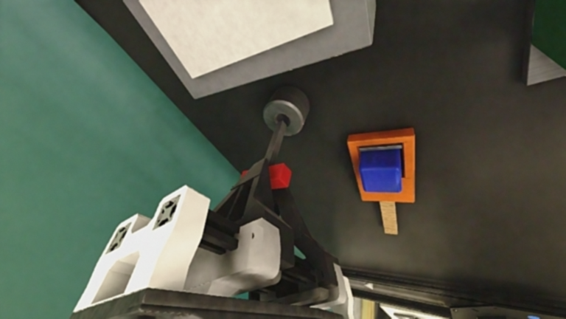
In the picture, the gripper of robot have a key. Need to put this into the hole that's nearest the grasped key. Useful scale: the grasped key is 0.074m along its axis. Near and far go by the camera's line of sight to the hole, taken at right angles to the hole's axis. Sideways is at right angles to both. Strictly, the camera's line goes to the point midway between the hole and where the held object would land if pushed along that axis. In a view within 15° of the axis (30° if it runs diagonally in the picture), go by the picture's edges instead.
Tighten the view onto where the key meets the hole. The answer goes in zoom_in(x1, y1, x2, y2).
zoom_in(240, 80, 340, 180)
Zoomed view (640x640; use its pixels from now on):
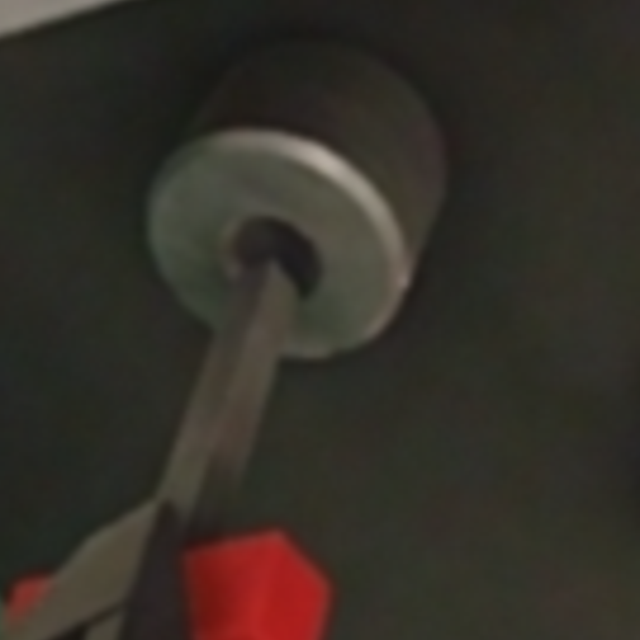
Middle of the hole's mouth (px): (269, 258)
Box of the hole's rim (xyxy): [220, 215, 318, 299]
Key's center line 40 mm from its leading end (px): (204, 475)
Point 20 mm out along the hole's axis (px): (227, 335)
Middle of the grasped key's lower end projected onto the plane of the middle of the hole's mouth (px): (277, 264)
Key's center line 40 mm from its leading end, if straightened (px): (177, 451)
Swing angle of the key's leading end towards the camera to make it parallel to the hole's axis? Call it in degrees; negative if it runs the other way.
-3.3
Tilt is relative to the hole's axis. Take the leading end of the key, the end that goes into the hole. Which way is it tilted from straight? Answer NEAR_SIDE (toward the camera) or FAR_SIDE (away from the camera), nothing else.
NEAR_SIDE
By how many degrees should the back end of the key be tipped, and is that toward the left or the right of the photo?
6.9°, toward the left.
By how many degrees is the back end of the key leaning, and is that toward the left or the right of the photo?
6.9°, toward the right.
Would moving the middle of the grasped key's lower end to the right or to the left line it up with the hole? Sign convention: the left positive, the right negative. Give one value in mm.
2
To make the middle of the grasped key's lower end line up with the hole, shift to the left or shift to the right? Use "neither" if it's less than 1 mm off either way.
Left
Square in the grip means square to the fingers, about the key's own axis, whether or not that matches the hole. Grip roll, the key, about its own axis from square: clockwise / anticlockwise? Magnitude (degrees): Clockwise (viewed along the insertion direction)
Unclear from this view: probably between 18.0° clockwise and 12.0° anticlockwise. A closer look or another angle would help.
